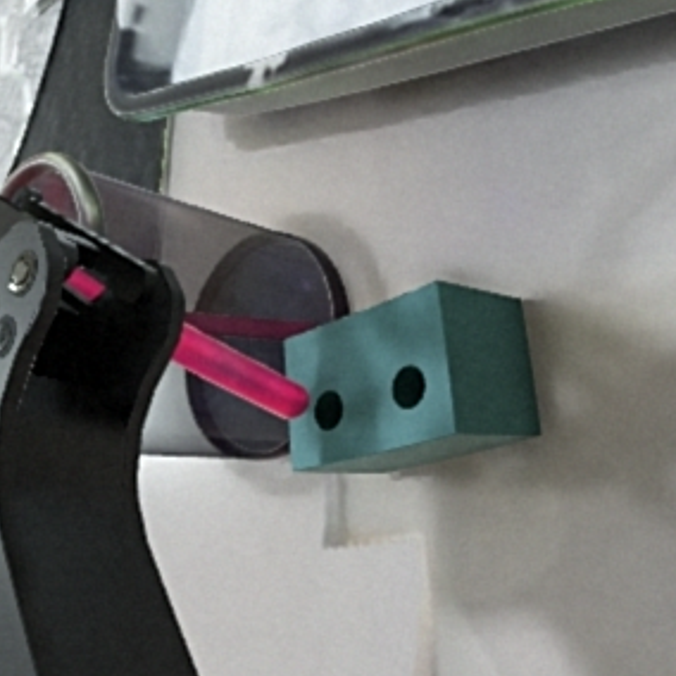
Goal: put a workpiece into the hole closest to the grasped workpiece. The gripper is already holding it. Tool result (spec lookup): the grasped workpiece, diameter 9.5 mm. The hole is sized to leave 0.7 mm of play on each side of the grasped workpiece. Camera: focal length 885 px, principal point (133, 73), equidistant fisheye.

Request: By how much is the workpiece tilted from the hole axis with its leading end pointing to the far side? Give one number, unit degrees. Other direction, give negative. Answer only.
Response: -8

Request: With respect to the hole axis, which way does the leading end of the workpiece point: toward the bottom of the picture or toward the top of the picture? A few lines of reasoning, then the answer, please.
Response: Leading end at (300, 405)
50 mm back along its center line: (143, 323)
If it were straight, that would be at (139, 386)
The difference has a component of 63.9 px toward the top of the picture
At about 4.24 px/mm, that's 63.9 / 4.24 = 15.1 mm
Its rear end leans asin(15.1 / 50) = 18° that way, so its leading end points toward the bottom of the picture
Answer: Down

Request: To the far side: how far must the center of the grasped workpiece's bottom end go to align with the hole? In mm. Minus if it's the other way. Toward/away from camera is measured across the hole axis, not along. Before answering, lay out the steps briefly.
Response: Leading end at (300, 405), hole at (328, 410)
Gap along the axis ≈ 7.4 mm
Pushed straight in, it lands at (320, 407)
Its miss has a component of 7.8 px to the far side
Scale that way ≈ 2.63 px/mm
Offset = 7.8 / 2.63 = 3.0 mm
Answer: -3.0
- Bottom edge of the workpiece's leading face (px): (294, 421)
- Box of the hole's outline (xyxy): [313, 390, 343, 431]
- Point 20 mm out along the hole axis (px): (271, 405)
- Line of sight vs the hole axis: 45°
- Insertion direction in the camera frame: [0.84, 0.30, 0.46]
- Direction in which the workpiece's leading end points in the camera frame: [0.82, 0.53, 0.23]
